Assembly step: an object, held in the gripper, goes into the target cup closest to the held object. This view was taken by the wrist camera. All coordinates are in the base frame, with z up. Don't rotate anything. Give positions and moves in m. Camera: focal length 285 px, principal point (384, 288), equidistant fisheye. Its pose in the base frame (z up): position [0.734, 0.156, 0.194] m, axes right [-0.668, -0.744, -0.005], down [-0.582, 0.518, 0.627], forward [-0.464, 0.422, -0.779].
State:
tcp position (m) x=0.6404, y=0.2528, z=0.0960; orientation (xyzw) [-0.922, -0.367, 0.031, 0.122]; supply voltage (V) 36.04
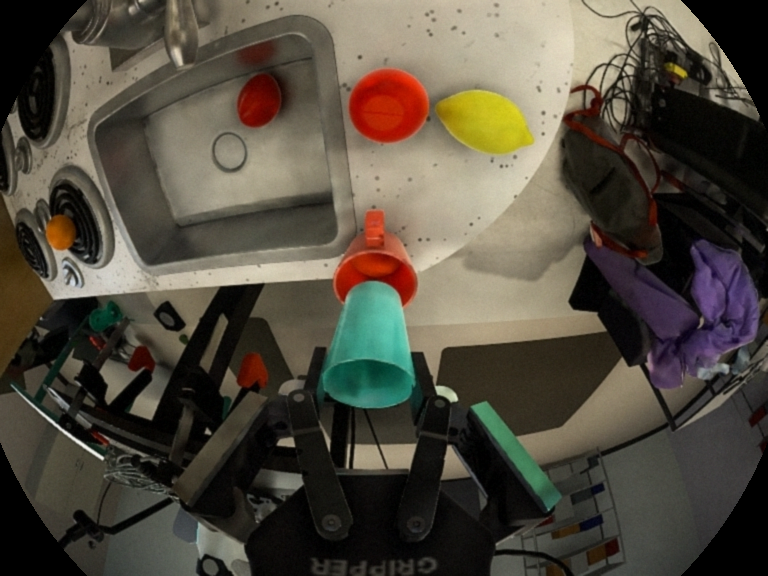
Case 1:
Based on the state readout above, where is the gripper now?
x=0.6404, y=0.2528, z=0.0960

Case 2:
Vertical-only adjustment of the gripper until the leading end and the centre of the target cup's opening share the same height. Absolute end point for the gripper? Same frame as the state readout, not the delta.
x=0.6404, y=0.2528, z=0.0858

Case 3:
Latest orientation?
[-0.922, -0.367, 0.031, 0.122]

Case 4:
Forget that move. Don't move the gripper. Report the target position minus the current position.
x=0.0000, y=0.0000, z=0.0000
